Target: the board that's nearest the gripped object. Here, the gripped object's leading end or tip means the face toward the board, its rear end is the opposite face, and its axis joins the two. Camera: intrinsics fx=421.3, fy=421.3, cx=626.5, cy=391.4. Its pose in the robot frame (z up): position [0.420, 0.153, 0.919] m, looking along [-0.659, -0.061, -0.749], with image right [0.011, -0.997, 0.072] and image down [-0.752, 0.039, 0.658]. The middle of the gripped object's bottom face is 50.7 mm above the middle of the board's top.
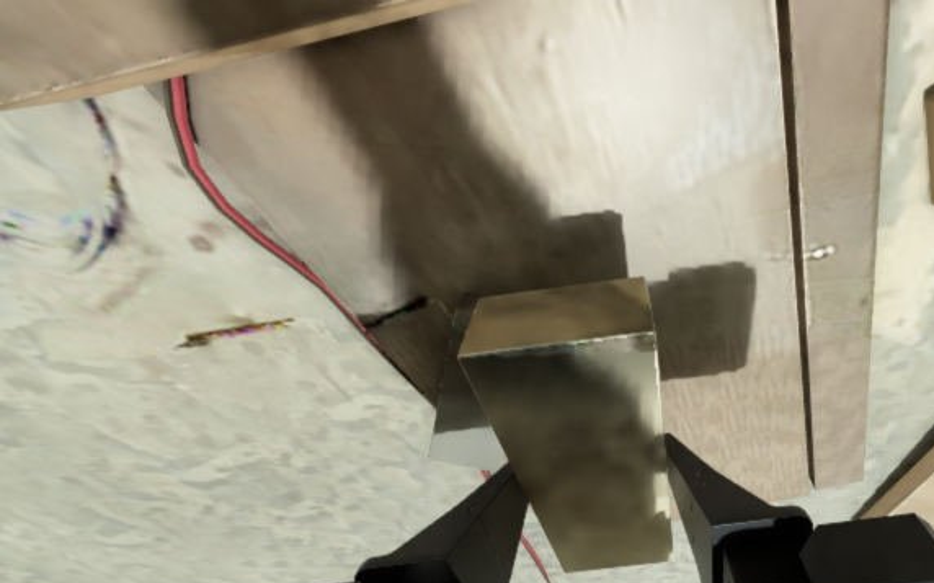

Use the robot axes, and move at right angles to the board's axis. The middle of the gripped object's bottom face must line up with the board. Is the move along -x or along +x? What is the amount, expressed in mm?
9.6 mm -x
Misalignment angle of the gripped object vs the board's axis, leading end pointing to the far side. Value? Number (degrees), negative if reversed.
-2
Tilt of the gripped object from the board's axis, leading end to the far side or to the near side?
near side
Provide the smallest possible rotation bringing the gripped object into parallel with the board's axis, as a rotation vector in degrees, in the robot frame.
[1, 2, 0]
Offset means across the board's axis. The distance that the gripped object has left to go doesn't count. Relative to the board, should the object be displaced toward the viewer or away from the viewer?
Away from the viewer
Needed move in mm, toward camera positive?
-9.7 mm
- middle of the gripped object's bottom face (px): (595, 427)
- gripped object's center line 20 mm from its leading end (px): (596, 461)
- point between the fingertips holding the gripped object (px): (600, 447)
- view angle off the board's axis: 39°
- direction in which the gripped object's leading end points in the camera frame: [-0.06, -0.68, 0.73]
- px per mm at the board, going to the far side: 1.3
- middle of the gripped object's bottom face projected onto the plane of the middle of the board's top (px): (594, 362)
